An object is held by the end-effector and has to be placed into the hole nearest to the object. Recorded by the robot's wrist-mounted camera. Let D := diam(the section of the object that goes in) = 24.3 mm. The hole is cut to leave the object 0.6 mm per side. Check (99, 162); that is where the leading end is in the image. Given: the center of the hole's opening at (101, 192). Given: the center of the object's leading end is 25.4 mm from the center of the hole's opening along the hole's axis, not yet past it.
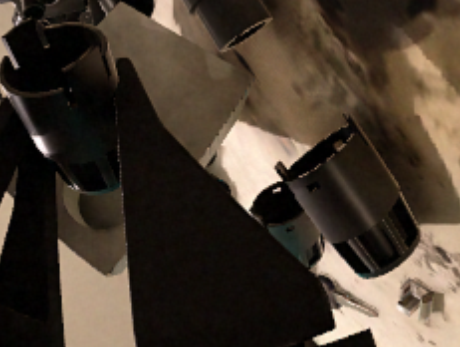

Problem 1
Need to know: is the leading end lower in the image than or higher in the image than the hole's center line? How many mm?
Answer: 4 mm higher
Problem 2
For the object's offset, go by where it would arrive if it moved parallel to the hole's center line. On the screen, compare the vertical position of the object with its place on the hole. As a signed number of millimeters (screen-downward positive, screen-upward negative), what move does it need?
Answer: +4 mm
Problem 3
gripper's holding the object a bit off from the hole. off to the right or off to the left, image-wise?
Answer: to the right
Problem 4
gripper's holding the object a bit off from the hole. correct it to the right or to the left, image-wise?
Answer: to the left
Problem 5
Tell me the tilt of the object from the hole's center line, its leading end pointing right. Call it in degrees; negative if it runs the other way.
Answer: +8.1
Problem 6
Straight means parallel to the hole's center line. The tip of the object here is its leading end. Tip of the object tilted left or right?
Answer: Right
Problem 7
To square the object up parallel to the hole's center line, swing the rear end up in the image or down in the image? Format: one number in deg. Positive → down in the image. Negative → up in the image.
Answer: +21.5
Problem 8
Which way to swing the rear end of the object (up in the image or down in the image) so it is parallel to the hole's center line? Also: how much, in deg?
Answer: 21.5 deg down
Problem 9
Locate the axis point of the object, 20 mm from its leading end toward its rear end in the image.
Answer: (76, 114)
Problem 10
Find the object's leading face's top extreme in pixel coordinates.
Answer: (104, 132)
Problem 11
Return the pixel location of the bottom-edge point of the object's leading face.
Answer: (94, 196)
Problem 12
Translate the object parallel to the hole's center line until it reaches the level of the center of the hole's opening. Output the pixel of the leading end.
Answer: (111, 180)
